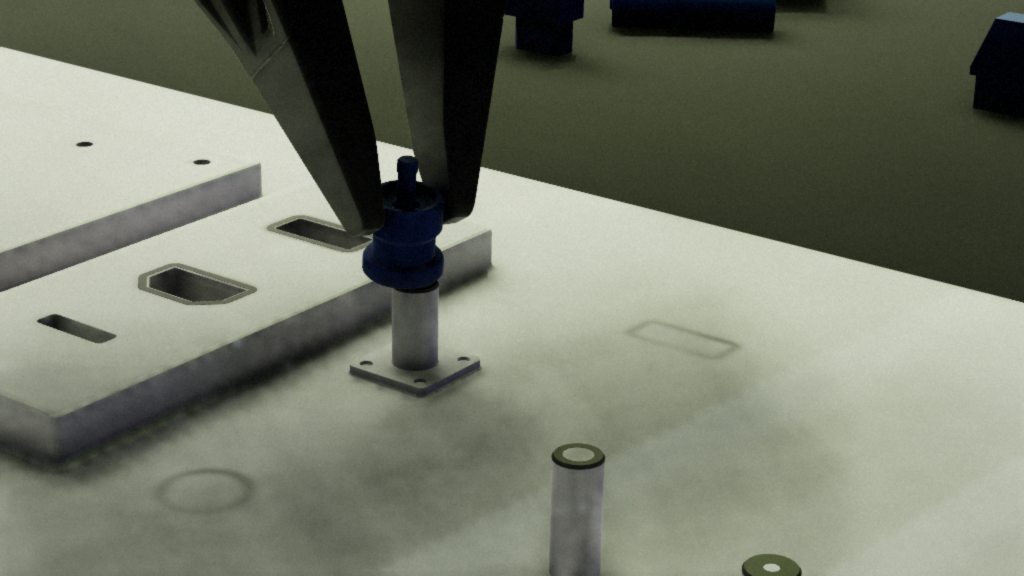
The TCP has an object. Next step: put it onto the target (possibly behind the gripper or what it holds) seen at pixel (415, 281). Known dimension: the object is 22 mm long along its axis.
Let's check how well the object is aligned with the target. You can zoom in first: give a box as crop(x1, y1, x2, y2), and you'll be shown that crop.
crop(310, 130, 520, 340)
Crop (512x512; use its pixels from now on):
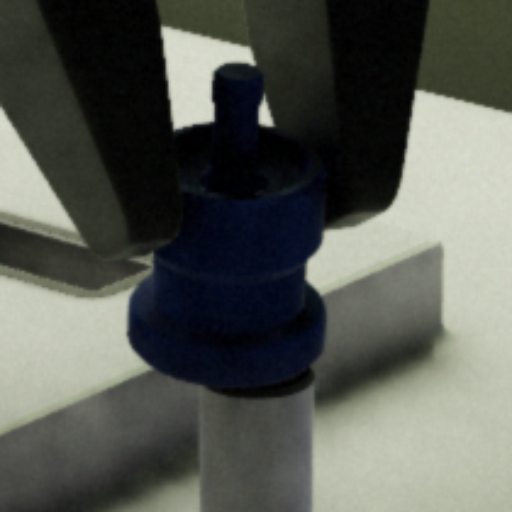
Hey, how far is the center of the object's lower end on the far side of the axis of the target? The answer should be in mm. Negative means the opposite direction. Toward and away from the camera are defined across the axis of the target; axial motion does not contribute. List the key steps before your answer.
Bottom at (226, 342), target at (256, 370)
Gap along the axis ≈ 1.4 mm
Pushed straight on, it lands at (226, 360)
Its miss has a component of 9.7 px away from the camera
Scale that way ≈ 5.01 px/mm
Offset = 9.7 / 5.01 = 1.9 mm
Answer: 1.9
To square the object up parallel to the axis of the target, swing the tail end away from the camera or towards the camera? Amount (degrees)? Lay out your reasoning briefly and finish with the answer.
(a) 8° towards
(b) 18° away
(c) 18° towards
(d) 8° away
Bottom at (226, 342)
20 mm back along its center line: (237, 94)
If it were straight, that would be at (225, 79)
The difference has a component of 11.9 px towards the camera
At about 4.39 px/mm, that's 11.9 / 4.39 = 2.7 mm
Its tail end leans asin(2.7 / 20) = 8° that way, so its bottom points away from the camera
Answer: d
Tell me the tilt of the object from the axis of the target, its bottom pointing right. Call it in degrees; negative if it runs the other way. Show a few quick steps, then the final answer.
Bottom at (226, 342)
20 mm back along its center line: (237, 94)
If it were straight, that would be at (225, 79)
The difference has a component of 12.4 px right
At about 14.13 px/mm, that's 12.4 / 14.13 = 0.9 mm
Its tail end leans asin(0.9 / 20) = 3° that way, so its bottom points left
Answer: -3
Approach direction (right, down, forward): [-0.02, 0.93, 0.37]
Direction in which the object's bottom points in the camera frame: [-0.07, 0.87, 0.49]
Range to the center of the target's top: 35.7 cm
